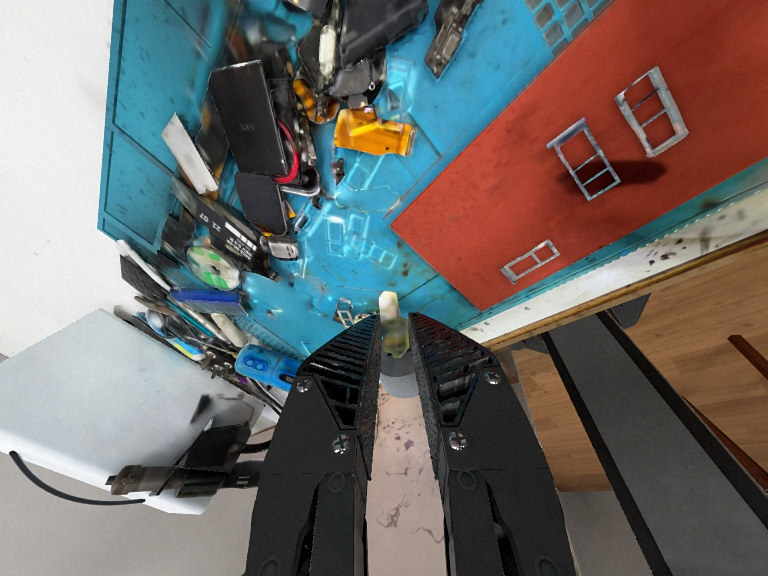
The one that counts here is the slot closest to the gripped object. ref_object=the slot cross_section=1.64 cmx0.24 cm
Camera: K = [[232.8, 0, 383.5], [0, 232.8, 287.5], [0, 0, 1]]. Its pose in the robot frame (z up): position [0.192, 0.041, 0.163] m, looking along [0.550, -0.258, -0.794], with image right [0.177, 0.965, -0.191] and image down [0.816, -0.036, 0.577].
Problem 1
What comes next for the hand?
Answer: Tilt the gripped object's tail end 5 degrees left and 6 degrees towards the camera, pivoting on its leading end. Shift the gripped object 1.5 mm right and 4.7 mm away from the camera. Then slide it straight in.
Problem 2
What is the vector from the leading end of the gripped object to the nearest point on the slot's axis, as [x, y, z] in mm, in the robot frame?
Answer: [0.0, -0.5, -4.9]
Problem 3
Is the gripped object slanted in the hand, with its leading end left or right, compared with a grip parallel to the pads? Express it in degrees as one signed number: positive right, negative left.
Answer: 7
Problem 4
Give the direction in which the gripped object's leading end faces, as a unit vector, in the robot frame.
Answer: [0.99, 0.05, 0.13]
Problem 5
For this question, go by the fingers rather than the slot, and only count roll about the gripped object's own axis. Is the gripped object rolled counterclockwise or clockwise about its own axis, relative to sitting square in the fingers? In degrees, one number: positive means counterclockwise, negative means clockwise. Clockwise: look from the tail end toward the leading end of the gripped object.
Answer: 4
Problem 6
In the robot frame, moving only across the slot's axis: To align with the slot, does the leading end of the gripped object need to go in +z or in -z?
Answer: -z
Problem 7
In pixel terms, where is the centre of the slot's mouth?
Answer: (399, 352)
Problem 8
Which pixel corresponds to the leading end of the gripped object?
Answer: (398, 357)
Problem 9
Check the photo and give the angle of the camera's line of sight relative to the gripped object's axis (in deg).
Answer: 47 degrees
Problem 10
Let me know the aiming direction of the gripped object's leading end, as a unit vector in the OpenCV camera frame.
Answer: [0.20, 0.88, 0.43]
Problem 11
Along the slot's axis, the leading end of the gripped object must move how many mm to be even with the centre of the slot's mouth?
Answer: 1.0 mm
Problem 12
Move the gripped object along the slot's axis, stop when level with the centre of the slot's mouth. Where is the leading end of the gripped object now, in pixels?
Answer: (399, 358)
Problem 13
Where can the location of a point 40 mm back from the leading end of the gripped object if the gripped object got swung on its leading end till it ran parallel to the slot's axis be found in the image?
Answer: (380, 305)
